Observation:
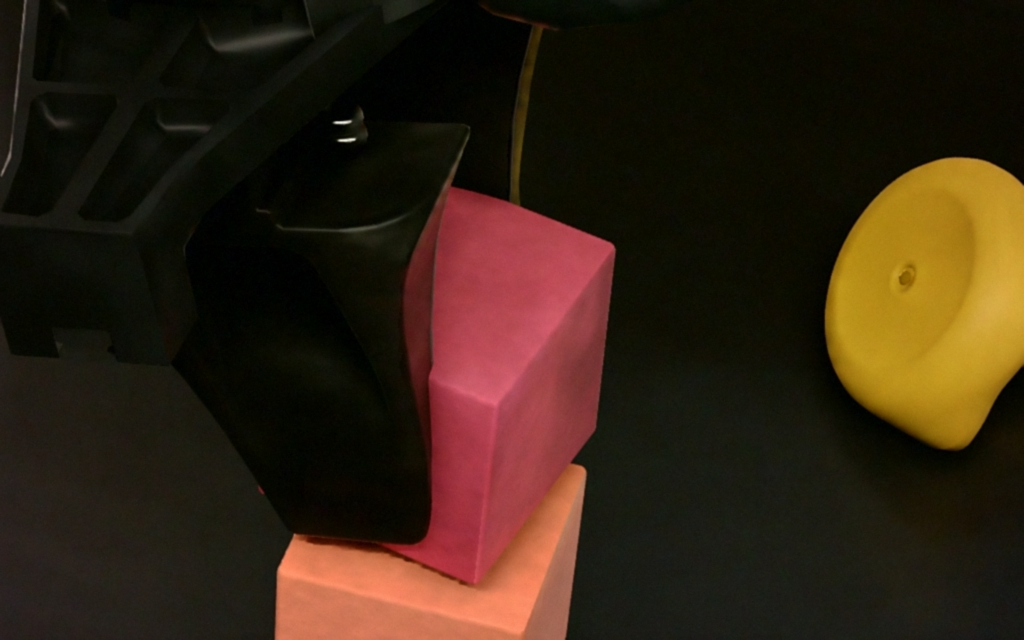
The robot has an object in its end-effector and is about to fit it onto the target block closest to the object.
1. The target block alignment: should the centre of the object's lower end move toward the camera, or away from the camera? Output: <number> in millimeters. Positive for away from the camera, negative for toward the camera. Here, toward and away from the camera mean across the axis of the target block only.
-8

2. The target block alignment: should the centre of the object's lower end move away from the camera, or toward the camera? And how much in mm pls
toward, 8 mm

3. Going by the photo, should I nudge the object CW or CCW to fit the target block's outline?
Nudge it 13° CCW.

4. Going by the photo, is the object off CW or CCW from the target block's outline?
It's off 13° CW.

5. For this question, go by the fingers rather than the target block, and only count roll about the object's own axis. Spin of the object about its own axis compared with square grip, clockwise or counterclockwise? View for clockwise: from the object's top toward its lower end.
clockwise

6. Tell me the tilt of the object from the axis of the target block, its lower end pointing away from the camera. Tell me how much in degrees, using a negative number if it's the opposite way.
0

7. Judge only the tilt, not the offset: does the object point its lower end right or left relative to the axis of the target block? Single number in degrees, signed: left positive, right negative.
-1

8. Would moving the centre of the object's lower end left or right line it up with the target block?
right

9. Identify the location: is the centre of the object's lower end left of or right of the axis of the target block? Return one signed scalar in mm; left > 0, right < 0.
1

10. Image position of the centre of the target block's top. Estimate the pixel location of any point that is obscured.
(435, 516)

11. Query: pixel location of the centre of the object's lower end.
(429, 461)

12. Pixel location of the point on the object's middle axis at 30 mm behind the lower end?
(440, 302)

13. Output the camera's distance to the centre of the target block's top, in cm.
48.1 cm

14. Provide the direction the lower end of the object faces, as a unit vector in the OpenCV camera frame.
[-0.06, 0.74, 0.67]

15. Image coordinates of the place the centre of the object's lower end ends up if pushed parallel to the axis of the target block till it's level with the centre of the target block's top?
(428, 474)
